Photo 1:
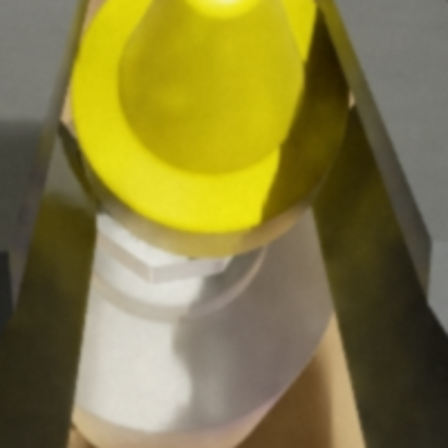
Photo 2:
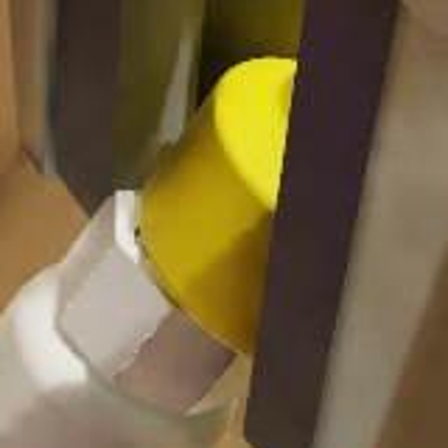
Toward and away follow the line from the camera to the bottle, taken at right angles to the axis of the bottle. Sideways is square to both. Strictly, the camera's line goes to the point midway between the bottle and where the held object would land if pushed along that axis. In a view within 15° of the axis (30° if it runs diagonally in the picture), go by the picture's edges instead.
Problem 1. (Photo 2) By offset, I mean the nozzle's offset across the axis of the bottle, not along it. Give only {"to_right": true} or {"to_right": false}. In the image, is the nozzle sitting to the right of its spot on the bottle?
{"to_right": true}

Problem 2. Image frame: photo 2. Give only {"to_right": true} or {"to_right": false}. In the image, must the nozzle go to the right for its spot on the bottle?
{"to_right": false}
